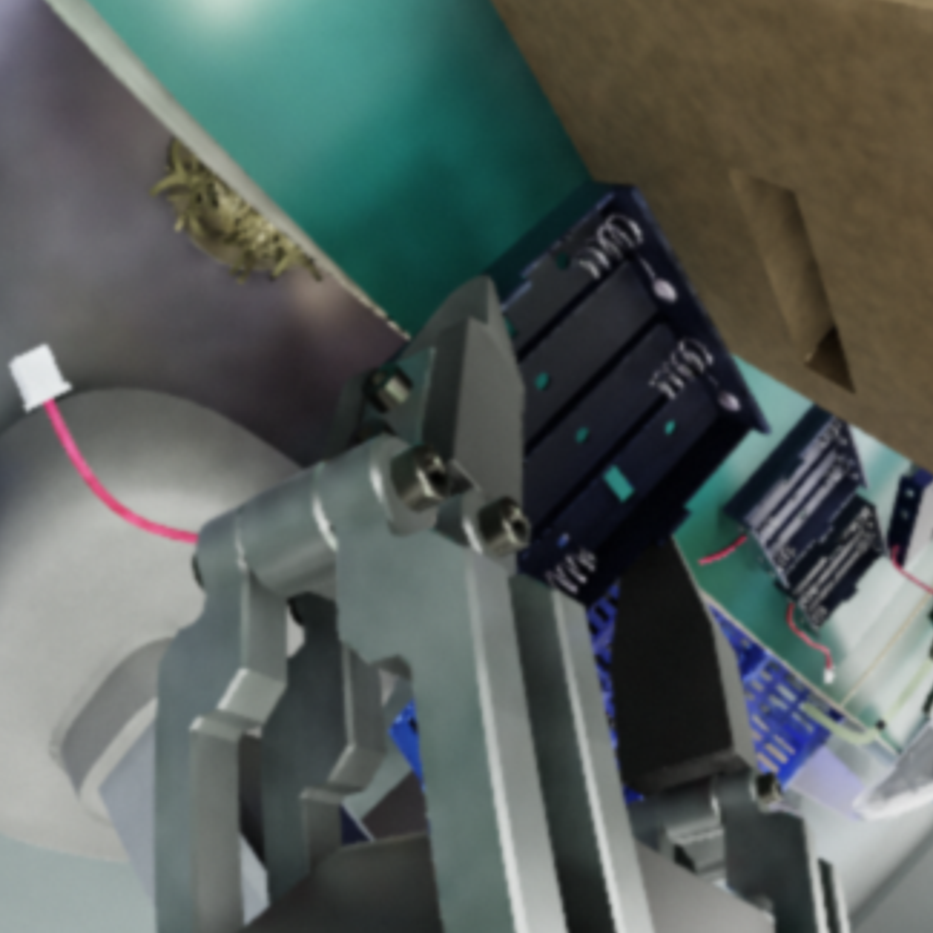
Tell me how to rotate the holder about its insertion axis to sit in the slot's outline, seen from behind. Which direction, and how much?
Clockwise, 13.1 degrees

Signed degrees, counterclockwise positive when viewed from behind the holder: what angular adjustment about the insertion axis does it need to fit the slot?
-13.1

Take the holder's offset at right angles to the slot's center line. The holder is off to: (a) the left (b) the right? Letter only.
a

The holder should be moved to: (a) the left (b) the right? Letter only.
b

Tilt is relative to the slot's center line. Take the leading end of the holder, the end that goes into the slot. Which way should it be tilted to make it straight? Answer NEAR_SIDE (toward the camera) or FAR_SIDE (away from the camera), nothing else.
NEAR_SIDE

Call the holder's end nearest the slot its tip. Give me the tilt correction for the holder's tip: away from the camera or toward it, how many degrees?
Toward the camera, 6.3°

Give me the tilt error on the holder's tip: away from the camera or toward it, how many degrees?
Away from the camera, 6.3°
